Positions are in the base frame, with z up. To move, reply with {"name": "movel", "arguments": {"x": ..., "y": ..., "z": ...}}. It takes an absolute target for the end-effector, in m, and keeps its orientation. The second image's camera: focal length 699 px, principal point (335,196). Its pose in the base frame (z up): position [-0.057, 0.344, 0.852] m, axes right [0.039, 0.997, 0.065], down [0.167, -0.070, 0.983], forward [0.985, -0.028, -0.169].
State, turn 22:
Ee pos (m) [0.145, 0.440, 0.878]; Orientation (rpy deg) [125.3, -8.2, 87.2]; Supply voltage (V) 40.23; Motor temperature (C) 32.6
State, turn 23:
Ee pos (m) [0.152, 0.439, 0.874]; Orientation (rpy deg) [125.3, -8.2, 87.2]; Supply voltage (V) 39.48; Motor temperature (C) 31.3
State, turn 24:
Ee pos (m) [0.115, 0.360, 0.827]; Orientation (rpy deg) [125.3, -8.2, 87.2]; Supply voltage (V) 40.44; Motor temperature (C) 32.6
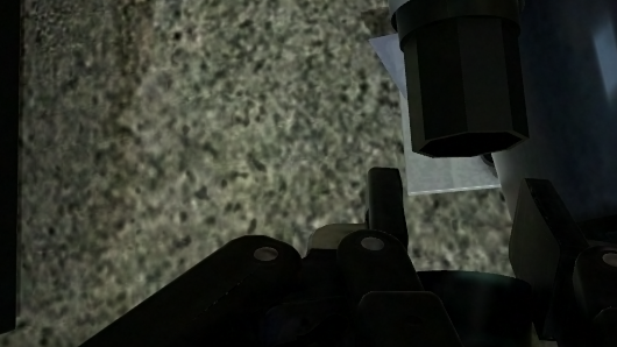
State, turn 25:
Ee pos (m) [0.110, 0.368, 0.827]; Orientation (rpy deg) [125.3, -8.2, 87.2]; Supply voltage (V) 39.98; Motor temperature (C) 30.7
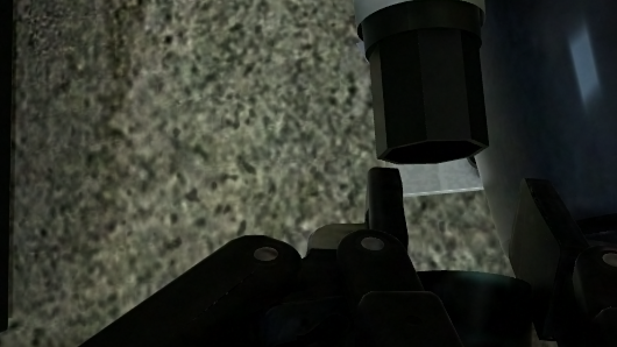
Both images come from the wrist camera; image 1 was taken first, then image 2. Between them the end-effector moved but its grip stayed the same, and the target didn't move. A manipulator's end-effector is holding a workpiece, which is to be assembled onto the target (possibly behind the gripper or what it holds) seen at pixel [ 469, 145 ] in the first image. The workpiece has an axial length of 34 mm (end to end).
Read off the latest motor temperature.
30.7 C

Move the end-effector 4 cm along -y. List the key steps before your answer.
Now at [0.110, 0.368, 0.827]
Move by [0.000, -0.040, 0.000]
x: 0.110 + 0.000 = 0.110
y: 0.368 - 0.040 = 0.328
z: 0.827 + 0.000 = 0.827
Answer: {"name": "movel", "arguments": {"x": 0.110, "y": 0.328, "z": 0.827}}

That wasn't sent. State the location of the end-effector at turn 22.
[0.145, 0.440, 0.878]
